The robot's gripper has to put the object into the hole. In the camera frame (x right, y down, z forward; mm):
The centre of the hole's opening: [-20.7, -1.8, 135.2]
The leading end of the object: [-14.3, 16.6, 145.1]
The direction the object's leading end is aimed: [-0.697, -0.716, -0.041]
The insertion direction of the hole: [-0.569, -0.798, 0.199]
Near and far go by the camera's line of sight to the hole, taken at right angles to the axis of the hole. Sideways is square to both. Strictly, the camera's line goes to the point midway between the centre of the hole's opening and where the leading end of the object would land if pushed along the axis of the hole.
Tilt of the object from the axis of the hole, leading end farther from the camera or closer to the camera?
Closer
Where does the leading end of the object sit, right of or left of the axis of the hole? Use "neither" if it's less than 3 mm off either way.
Left
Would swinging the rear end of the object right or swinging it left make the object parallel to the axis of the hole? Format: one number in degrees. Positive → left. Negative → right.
11
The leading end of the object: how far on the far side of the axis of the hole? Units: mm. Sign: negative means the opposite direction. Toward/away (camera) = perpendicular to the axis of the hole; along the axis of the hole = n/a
14
